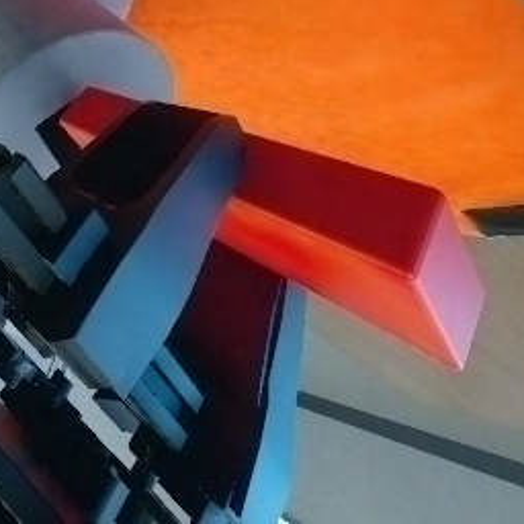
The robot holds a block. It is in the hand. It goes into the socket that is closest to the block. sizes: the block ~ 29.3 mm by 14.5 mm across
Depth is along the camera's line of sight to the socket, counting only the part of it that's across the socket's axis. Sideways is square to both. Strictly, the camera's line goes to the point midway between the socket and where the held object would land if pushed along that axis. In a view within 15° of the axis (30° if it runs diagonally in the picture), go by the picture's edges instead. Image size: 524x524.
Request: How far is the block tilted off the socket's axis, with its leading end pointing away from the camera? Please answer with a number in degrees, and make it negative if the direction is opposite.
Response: 13.9
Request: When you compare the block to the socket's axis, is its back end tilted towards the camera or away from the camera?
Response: Towards
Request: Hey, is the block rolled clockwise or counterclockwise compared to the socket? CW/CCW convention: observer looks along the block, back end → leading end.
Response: Counterclockwise
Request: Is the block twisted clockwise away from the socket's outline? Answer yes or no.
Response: No
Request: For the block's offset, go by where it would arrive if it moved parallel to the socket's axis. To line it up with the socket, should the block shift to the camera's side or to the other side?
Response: the other side
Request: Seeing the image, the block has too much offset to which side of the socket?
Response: The right
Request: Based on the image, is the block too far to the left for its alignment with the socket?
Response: No
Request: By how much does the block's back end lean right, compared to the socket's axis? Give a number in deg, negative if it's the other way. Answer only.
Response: 17.9
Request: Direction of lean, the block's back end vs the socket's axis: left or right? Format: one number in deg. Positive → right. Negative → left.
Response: 17.9
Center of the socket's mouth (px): x=77, y=140
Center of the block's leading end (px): x=97, y=132
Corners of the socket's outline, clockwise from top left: x=33, y=128, x=82, y=92, x=115, y=151, x=72, y=184
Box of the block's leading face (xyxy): [56, 83, 134, 180]
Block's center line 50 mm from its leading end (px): x=240, y=193
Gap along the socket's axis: 9.0 mm
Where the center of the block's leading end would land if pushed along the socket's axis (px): x=83, y=115
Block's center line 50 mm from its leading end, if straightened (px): x=212, y=276
